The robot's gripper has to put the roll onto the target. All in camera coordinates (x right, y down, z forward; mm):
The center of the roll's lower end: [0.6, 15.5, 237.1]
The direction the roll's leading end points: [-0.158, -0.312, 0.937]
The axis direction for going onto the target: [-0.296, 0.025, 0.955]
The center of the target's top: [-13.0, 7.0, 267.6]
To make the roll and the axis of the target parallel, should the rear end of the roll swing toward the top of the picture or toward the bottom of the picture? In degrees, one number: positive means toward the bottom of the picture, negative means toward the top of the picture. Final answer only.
-20

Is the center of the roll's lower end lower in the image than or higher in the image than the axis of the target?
Lower

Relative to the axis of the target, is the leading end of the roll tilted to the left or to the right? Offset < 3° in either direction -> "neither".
Right

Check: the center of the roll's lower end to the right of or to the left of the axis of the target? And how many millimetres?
Right, 4.0 mm
